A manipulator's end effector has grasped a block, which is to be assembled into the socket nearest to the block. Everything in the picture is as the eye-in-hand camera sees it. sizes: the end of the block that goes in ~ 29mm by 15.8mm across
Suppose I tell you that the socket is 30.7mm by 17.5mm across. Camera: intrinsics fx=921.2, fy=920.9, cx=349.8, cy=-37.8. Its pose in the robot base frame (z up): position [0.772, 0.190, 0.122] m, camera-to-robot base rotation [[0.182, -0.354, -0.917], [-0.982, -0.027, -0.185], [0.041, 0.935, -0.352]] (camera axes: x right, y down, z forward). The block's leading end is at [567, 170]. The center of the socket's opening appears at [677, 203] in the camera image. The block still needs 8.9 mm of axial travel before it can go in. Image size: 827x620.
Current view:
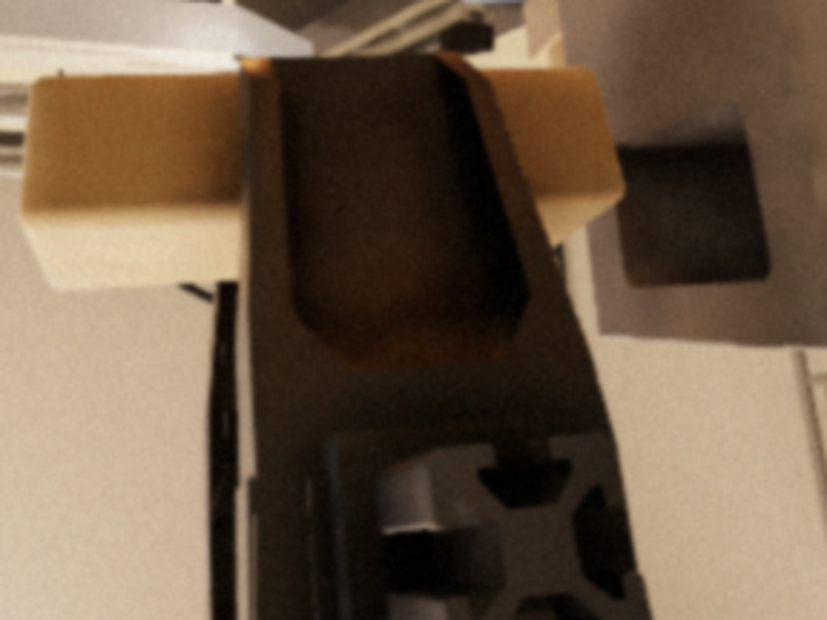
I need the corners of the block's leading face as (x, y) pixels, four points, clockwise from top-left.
[599, 61], [634, 197], [539, 264], [517, 150]

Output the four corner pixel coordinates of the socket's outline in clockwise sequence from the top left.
[607, 147], [740, 98], [774, 280], [626, 288]

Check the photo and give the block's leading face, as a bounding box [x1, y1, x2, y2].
[517, 61, 634, 264]

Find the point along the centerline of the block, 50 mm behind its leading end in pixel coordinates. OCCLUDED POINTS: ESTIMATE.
[147, 185]

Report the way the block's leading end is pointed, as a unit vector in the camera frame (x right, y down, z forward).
[0.98, 0.01, 0.19]

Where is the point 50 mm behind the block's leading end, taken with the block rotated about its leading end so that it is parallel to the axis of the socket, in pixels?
[147, 176]

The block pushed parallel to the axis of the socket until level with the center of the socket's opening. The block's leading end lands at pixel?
[635, 169]

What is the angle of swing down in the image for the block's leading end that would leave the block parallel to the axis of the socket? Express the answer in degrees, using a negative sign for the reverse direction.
+1

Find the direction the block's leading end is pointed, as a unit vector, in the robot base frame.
[0.00, -1.00, -0.02]

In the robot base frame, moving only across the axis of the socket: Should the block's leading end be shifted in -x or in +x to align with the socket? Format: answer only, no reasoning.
+x

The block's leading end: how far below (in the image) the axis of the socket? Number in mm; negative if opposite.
-4

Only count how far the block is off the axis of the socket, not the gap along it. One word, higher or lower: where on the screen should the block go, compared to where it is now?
lower

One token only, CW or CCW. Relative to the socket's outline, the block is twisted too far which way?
CCW

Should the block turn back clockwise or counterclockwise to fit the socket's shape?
clockwise

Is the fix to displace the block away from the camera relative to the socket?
No

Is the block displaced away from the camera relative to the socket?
Yes

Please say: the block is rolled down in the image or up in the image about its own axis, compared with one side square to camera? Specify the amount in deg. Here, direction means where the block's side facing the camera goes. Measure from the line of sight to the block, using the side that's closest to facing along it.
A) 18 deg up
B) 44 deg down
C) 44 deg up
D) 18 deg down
A
